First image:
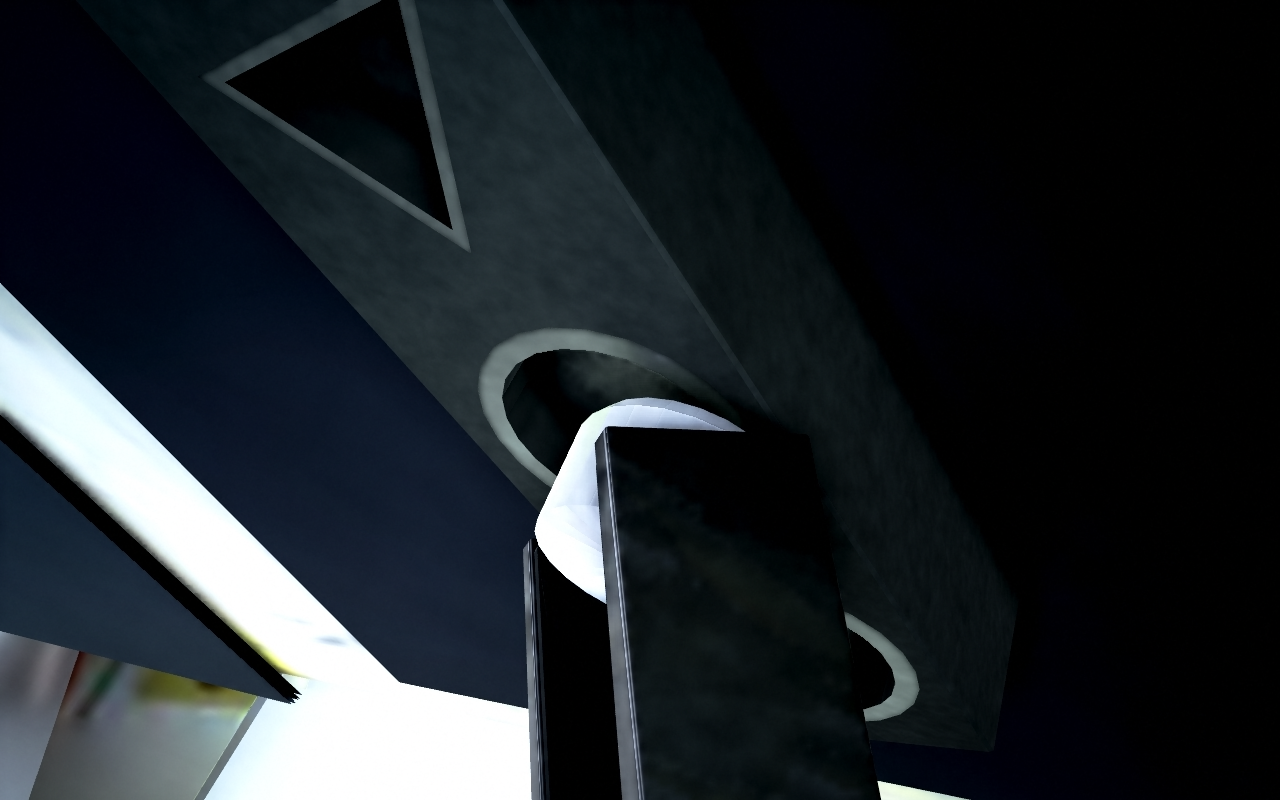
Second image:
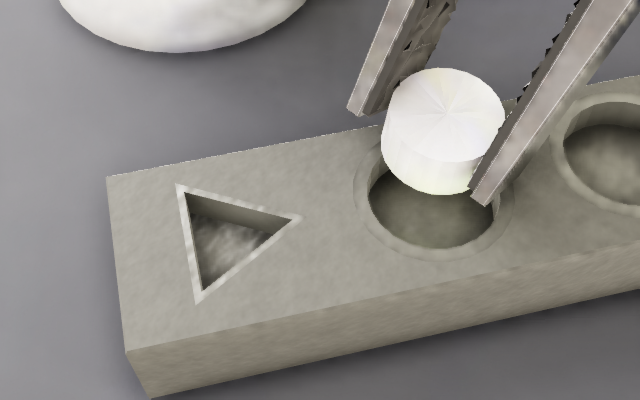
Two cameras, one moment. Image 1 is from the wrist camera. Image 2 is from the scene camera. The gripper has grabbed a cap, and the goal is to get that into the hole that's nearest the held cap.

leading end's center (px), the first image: (690, 463)
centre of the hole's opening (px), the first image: (617, 439)
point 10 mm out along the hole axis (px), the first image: (589, 498)
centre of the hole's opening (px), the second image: (433, 191)
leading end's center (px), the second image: (435, 151)
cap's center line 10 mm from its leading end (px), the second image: (442, 128)
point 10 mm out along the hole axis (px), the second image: (437, 168)
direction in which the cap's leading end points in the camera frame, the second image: [-0.05, 0.51, 0.86]
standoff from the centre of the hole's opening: 2 mm
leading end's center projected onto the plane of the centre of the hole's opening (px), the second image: (434, 156)
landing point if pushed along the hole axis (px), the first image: (695, 451)

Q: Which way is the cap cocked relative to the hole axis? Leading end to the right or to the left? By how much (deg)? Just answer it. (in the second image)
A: 3° left

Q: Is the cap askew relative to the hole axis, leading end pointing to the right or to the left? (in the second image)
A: left

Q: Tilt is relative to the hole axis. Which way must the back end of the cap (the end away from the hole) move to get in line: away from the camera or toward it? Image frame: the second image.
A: Away from the camera

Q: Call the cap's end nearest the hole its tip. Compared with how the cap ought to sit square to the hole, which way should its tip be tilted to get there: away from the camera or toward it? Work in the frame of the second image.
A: Toward it

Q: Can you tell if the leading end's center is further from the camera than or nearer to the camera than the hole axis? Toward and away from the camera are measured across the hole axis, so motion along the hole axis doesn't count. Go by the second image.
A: further

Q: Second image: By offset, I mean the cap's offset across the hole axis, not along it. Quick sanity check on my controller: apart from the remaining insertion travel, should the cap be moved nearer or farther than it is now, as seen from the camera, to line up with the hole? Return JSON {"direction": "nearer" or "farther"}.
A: {"direction": "nearer"}

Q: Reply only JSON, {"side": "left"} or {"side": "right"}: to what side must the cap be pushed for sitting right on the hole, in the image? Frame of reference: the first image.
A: {"side": "left"}
